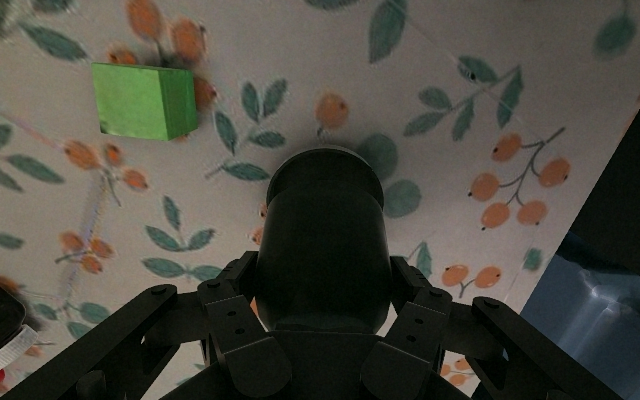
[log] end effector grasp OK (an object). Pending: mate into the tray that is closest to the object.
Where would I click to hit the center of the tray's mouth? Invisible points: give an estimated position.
(324, 206)
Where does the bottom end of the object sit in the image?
(324, 225)
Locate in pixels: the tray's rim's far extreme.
(324, 251)
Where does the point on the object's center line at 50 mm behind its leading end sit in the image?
(322, 298)
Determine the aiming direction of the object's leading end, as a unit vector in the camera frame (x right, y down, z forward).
[0.03, -0.67, 0.75]
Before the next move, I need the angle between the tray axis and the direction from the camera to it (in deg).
27.2°
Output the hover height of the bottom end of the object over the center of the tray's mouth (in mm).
19.5 mm
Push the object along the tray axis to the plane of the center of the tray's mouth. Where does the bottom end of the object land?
(324, 211)
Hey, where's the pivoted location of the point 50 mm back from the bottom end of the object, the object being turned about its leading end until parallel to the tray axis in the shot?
(323, 280)
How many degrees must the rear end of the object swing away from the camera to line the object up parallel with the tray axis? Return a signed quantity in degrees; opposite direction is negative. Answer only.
-16.0
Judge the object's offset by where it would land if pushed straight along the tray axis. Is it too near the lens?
No
